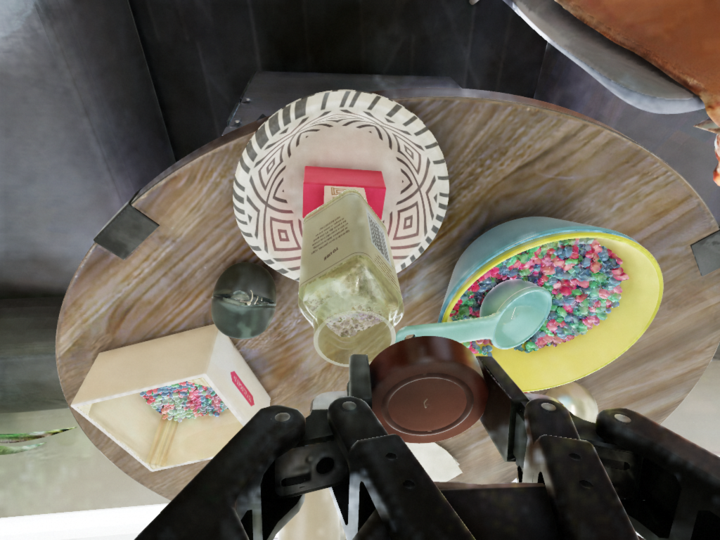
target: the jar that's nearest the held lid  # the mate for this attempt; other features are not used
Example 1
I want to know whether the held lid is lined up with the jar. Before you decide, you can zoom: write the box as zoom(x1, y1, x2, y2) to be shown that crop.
zoom(220, 200, 560, 540)
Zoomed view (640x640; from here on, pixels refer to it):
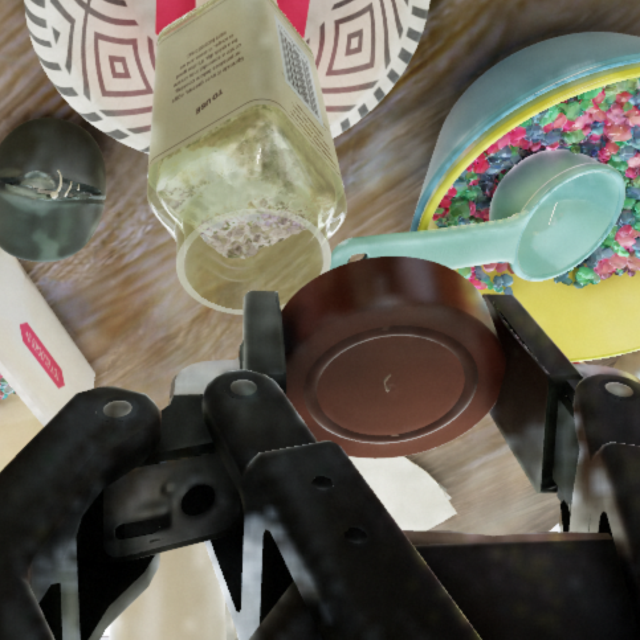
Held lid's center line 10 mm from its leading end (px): (388, 378)
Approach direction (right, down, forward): [-0.07, -0.61, 0.79]
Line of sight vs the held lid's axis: 48.5 degrees
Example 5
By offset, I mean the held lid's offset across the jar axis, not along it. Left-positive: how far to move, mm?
25 mm
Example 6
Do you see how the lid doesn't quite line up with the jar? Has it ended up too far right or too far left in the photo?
It's ended up too far right.
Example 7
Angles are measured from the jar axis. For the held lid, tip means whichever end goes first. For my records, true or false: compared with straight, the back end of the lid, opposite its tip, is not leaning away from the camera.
True
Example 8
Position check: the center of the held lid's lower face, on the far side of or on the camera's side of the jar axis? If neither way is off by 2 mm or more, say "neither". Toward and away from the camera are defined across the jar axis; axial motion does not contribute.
Camera's side
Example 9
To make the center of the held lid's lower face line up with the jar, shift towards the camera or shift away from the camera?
Away
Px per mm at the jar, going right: 4.0
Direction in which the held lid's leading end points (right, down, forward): [-0.03, -0.54, 0.84]
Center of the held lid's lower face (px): (380, 338)
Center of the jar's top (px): (254, 264)
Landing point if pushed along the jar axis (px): (353, 222)
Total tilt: 5.6 degrees
